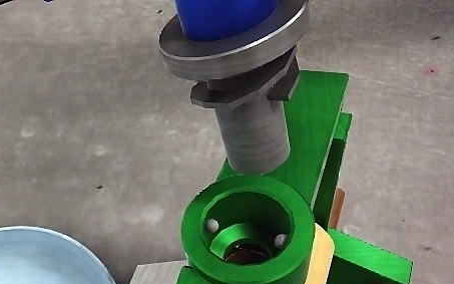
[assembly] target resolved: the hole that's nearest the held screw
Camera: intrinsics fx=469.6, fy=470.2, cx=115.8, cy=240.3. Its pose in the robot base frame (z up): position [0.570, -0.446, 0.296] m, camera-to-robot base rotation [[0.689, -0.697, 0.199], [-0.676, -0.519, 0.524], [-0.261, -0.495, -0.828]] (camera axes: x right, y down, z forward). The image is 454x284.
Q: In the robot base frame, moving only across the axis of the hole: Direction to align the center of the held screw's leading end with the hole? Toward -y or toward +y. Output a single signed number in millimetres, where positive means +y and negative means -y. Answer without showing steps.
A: -0.3
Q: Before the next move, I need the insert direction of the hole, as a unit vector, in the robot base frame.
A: [0.00, 0.00, -1.00]
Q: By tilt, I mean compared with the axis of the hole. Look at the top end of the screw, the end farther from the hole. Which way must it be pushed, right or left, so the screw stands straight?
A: Right
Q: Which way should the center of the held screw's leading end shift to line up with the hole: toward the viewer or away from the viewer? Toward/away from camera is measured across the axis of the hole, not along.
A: Toward
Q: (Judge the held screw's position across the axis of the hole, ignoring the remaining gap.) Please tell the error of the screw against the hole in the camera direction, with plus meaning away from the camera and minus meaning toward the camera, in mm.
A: +4.8 mm
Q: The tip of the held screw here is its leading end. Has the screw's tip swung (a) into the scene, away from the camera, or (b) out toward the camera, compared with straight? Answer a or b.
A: b
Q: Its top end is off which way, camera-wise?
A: Away from the camera.
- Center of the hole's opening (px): (245, 225)
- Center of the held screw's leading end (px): (259, 160)
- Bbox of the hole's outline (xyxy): [201, 189, 292, 263]
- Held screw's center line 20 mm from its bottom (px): (241, 73)
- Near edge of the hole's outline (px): (246, 264)
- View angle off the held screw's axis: 51°
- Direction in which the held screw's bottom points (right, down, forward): [0.37, 0.65, 0.67]
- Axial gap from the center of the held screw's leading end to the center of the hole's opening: 17.0 mm
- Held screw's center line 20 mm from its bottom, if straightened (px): (258, 84)
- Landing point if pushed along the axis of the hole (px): (260, 206)
